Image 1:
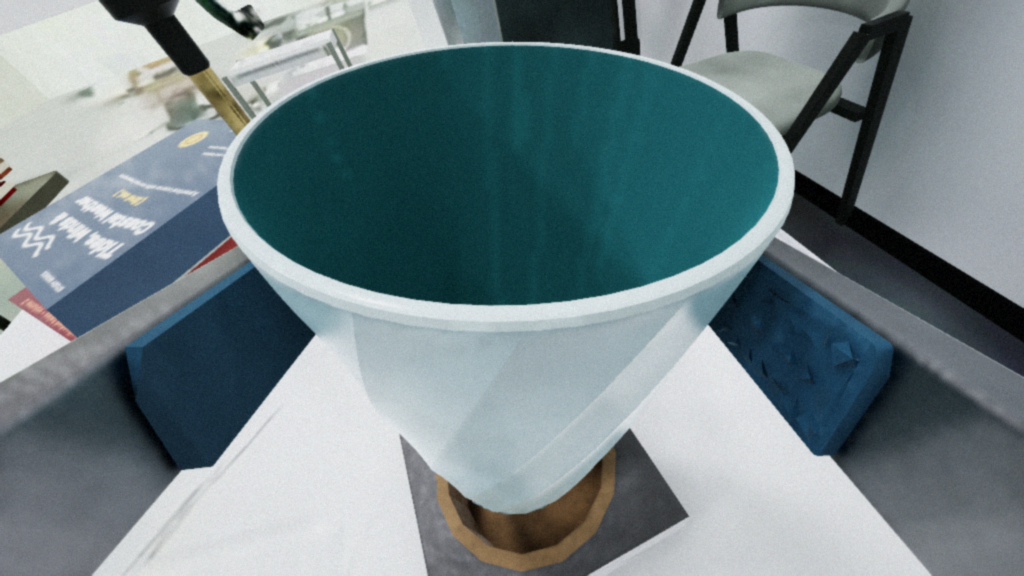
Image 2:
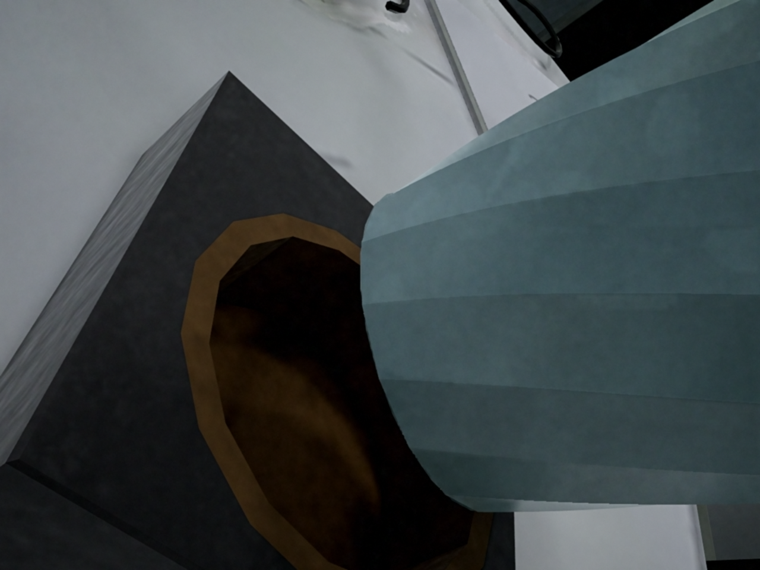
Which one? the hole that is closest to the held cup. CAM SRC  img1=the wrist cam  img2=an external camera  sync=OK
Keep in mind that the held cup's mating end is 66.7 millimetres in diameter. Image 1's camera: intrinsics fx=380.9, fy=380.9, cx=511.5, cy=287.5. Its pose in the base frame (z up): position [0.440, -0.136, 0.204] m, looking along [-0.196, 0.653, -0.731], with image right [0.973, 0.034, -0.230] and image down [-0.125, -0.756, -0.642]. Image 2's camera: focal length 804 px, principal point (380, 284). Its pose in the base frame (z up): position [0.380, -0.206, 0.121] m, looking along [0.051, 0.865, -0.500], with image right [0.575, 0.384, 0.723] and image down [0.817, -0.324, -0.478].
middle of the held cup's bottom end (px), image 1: (513, 432)
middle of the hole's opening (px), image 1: (521, 457)
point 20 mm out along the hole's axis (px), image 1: (511, 441)
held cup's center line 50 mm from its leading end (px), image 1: (511, 367)
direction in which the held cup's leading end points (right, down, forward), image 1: [0.01, 0.68, 0.73]
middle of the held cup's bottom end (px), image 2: (450, 345)
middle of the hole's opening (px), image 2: (360, 396)
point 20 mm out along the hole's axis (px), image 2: (441, 350)
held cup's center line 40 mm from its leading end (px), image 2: (675, 277)
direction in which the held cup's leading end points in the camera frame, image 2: [-0.84, 0.30, 0.45]
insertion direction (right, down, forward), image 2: [-0.72, 0.48, 0.50]
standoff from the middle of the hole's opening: 20 mm
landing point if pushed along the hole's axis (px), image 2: (370, 391)
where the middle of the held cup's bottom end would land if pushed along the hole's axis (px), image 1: (523, 449)

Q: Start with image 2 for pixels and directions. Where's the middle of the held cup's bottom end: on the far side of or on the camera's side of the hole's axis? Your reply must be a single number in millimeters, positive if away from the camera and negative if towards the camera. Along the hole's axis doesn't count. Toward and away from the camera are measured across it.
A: 4

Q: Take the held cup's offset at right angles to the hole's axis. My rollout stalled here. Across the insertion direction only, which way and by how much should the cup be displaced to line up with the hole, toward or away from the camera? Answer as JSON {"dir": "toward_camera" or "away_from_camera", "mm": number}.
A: {"dir": "toward_camera", "mm": 4}

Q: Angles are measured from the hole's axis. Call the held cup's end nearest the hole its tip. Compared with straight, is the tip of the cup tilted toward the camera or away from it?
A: The tip is tilted 4.4° toward the camera.

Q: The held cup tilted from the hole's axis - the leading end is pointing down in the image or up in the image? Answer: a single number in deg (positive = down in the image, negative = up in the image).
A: -12.0

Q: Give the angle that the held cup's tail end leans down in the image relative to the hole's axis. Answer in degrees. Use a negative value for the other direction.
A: 12.0

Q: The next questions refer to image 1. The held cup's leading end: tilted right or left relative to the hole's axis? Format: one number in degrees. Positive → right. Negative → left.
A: -12.6
